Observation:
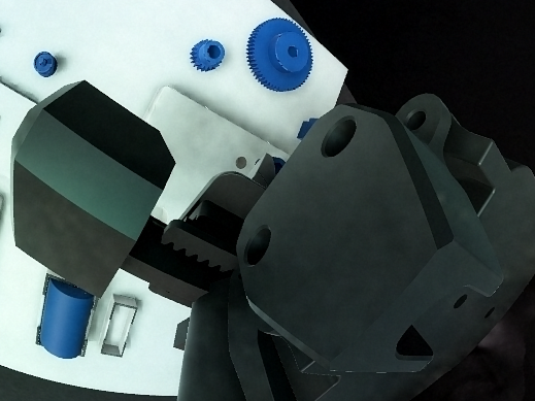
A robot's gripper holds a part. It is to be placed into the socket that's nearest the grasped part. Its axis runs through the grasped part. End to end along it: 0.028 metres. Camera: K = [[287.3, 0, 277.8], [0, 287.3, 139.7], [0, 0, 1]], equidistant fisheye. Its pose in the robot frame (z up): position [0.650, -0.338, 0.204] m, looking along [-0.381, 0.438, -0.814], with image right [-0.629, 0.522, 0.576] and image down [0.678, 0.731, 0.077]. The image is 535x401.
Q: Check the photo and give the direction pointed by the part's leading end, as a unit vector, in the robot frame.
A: [-0.10, 0.20, -0.97]
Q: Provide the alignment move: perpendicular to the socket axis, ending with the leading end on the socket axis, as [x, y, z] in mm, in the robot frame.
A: [2.0, 1.2, 0.0]
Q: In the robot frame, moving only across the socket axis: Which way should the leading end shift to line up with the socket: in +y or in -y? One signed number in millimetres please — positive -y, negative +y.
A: -1.2
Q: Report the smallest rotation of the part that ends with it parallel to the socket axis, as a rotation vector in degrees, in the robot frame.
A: [-12, -6, 0]
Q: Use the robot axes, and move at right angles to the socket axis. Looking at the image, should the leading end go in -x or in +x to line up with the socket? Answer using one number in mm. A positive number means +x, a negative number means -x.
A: 2.0
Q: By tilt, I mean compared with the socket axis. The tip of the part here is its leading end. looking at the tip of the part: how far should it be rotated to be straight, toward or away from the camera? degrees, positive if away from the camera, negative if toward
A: -13°
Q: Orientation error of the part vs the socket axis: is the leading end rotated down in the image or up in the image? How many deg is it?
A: Down, 1°
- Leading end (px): (260, 164)
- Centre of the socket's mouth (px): (241, 162)
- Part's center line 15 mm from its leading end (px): (268, 166)
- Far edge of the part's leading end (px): (266, 166)
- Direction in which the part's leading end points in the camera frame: [-0.39, 0.00, 0.92]
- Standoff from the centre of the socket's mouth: 25.4 mm
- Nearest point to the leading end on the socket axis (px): (259, 168)
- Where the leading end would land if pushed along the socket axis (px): (242, 159)
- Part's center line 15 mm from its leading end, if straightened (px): (273, 168)
